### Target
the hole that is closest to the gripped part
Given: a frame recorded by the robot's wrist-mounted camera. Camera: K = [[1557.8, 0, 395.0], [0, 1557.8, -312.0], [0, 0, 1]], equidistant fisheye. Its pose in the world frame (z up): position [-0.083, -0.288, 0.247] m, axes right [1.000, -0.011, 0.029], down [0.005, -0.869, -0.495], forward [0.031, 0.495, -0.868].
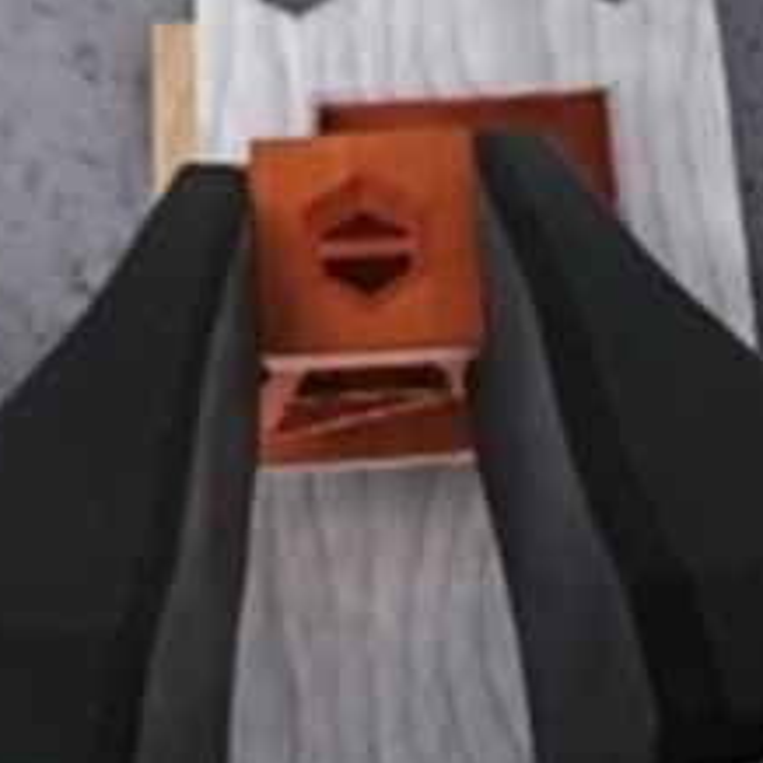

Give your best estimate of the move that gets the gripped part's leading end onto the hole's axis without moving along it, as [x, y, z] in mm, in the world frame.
[11.4, 8.6, 0.0]
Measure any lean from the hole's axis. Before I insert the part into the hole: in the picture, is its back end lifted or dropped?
Lifted
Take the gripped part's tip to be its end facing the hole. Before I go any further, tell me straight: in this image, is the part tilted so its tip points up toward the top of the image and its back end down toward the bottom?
No
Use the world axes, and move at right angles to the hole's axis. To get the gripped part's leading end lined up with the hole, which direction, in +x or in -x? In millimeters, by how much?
11 mm +x
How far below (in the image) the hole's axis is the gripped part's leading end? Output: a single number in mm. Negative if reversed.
9
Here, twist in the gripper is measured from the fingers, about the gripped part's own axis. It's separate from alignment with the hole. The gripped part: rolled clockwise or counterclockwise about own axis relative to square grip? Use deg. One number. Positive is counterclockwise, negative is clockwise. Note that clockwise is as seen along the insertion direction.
1
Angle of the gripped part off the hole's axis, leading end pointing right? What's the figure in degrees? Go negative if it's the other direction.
0
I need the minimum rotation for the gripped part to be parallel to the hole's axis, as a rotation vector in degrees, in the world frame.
[2, 0, 0]
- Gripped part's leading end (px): [363, 318]
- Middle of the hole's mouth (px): [475, 237]
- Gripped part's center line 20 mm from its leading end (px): [365, 286]
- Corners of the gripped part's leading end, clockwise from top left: [207, 182], [501, 165], [528, 454], [219, 473]
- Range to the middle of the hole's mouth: 16.2 cm
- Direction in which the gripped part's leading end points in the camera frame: [-0.02, 0.52, 0.85]
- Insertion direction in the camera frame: [-0.03, 0.50, 0.87]
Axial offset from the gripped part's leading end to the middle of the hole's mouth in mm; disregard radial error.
Hard to tell when looking along the axis: roughly 0 to 14 mm. A side view would settle it.
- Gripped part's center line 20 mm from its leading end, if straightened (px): [366, 293]
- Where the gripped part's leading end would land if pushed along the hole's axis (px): [363, 321]
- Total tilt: 2°
